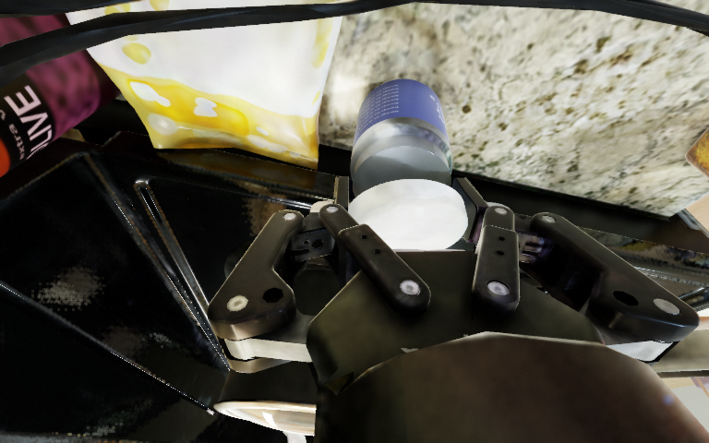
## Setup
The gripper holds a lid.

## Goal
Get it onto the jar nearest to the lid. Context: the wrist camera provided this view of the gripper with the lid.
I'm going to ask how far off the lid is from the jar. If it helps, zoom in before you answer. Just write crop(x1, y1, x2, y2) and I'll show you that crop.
crop(280, 90, 500, 310)
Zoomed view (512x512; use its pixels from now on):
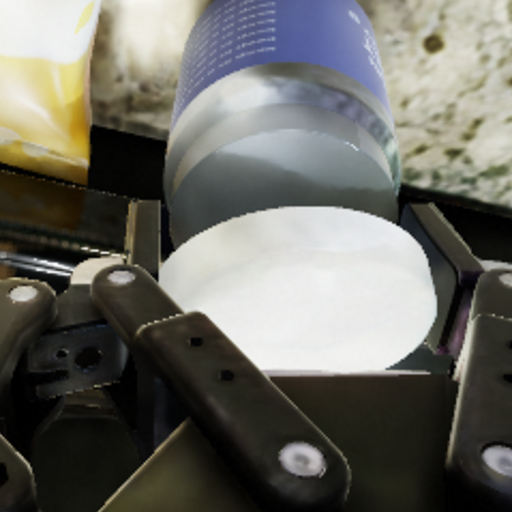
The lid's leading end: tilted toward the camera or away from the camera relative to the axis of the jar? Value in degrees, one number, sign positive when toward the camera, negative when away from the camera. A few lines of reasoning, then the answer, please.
Leading end at (286, 296)
10 mm back along its center line: (291, 332)
If it were straight, that would be at (288, 328)
The difference has a component of 4.3 px away from the camera
At about 2.71 px/mm, that's 4.3 / 2.71 = 1.6 mm
Its tail end leans asin(1.6 / 10) = 9° that way, so its leading end points toward the camera
Answer: 9
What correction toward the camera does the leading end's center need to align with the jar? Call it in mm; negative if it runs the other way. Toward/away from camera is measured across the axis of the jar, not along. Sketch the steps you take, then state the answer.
Leading end at (286, 296), jar at (280, 229)
Gap along the axis ≈ 19.4 mm
Pushed straight on, it lands at (283, 242)
Its miss has a component of 12.8 px away from the camera
Scale that way ≈ 2.85 px/mm
Offset = 12.8 / 2.85 = 4.5 mm
Answer: 4.5
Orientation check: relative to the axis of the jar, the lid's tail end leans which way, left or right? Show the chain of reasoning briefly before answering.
Leading end at (286, 296)
10 mm back along its center line: (291, 332)
If it were straight, that would be at (288, 328)
The difference has a component of 2.9 px right
At about 4.34 px/mm, that's 2.9 / 4.34 = 0.7 mm
Its tail end leans asin(0.7 / 10) = 4° that way, so its leading end points left
Answer: Right
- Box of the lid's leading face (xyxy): [151, 205, 427, 360]
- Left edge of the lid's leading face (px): (153, 310)
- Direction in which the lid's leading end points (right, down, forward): [-0.01, -0.84, 0.54]
